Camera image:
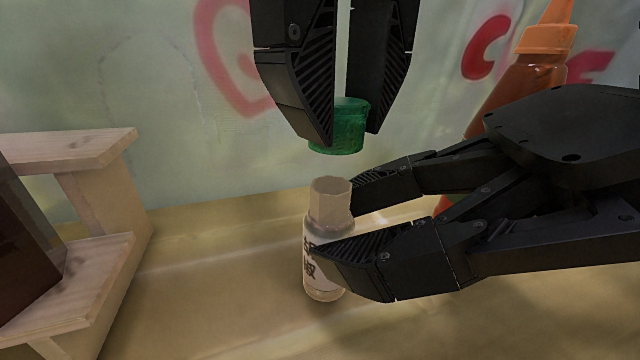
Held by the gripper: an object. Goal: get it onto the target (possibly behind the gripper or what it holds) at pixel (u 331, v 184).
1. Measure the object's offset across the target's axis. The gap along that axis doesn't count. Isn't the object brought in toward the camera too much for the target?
No
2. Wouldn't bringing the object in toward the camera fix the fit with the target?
Yes
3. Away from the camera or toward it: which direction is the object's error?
Away from the camera.
